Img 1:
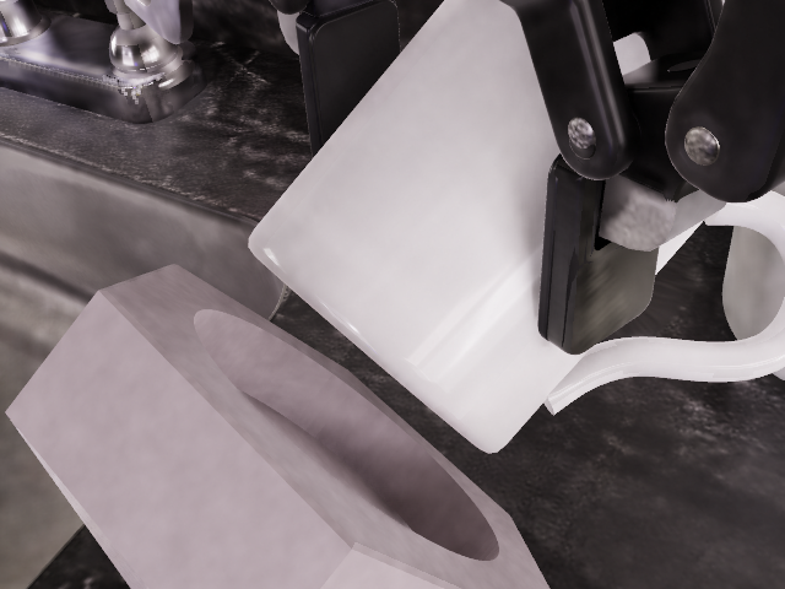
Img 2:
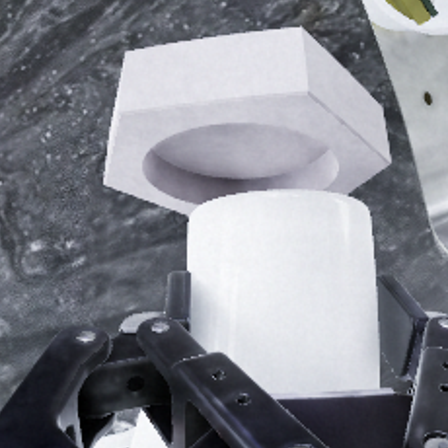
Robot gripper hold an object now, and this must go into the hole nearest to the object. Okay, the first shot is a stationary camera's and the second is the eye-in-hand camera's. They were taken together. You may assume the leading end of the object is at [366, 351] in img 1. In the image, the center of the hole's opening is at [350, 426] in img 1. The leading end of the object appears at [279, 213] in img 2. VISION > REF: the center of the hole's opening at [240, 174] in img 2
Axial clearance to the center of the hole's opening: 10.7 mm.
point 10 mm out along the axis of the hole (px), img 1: [383, 383]
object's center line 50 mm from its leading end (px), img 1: [523, 168]
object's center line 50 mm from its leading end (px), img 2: [281, 351]
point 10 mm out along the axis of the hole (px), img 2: [240, 200]
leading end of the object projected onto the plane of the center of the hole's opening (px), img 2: [278, 187]
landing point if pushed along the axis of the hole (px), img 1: [334, 392]

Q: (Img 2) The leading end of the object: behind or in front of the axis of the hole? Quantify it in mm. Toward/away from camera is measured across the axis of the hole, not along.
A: behind, 11.9 mm

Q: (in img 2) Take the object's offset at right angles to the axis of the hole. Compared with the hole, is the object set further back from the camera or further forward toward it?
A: Further back

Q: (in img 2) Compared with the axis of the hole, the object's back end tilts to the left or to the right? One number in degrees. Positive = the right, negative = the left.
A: 1

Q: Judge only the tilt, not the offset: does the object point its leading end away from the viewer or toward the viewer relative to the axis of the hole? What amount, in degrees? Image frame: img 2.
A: toward, 6°

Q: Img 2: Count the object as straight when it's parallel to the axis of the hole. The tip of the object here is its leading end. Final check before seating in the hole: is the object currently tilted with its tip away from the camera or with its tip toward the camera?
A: It is tilted with its tip 6° toward the camera.

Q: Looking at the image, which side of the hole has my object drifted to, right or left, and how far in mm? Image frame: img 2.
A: Right, 13.9 mm

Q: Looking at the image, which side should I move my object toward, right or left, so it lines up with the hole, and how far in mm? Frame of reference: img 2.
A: Left, 13.9 mm
